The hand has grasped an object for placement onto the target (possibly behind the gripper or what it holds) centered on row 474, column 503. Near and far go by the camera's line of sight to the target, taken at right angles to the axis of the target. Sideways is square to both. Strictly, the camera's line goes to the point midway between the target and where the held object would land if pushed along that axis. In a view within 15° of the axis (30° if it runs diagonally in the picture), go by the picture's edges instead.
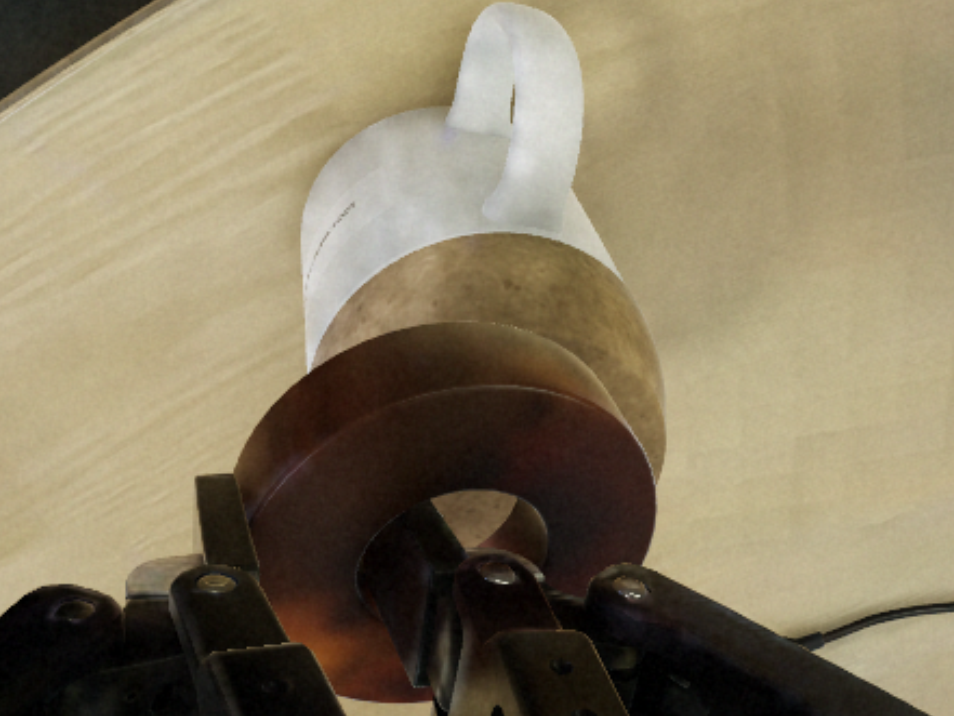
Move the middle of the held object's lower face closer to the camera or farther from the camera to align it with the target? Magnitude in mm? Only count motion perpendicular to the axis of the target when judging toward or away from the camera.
24 mm farther
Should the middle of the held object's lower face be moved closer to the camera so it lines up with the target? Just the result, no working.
No
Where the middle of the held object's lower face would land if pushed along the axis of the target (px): (415, 405)
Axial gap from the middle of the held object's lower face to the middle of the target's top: 28 mm
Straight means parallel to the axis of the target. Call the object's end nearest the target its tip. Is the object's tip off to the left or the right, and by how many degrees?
The left, 8°
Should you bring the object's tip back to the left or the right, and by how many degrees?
The right, 8°
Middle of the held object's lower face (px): (430, 496)
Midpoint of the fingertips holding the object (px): (299, 522)
